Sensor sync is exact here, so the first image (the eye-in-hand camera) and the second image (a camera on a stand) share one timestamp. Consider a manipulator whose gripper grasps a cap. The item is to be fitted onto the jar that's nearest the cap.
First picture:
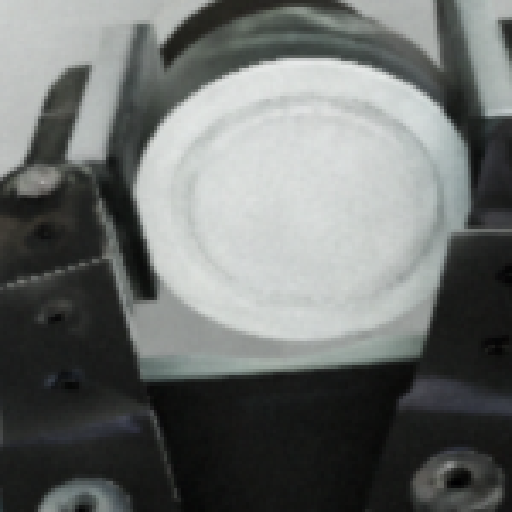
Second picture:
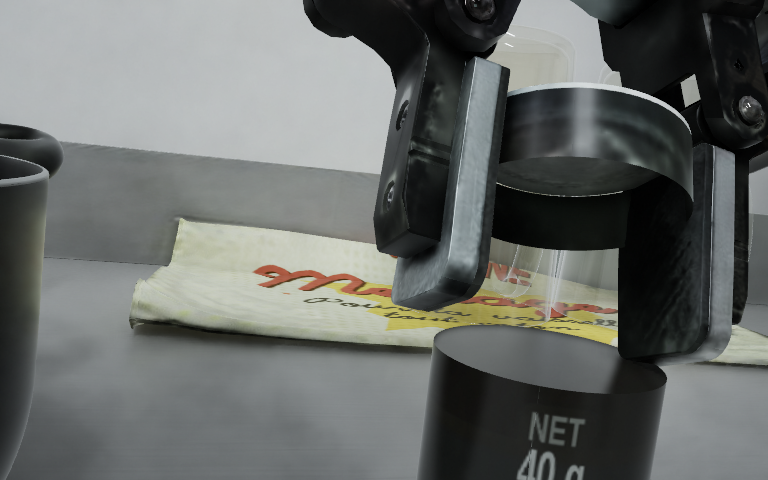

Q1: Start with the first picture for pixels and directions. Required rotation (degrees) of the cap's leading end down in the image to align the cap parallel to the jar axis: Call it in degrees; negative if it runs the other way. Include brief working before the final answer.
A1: Leading end at (302, 151)
10 mm back along its center line: (305, 198)
If it were straight, that would be at (314, 163)
The difference has a component of 36.7 px down in the image
At about 8.4 px/mm, that's 36.7 / 8.4 = 4.4 mm
Its back end leans asin(4.4 / 10) = 26° that way, so its leading end points up in the image
Answer: +26
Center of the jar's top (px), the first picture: (277, 126)
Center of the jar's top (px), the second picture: (546, 354)
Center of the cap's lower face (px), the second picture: (566, 210)
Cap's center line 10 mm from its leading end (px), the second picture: (568, 158)
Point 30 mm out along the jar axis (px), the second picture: (570, 185)
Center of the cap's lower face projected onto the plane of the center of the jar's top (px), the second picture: (545, 353)
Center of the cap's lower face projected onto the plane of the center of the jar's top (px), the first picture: (278, 126)

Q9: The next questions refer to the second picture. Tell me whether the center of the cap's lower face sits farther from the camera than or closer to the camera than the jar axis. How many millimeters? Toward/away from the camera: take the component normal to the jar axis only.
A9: 0.1 mm farther
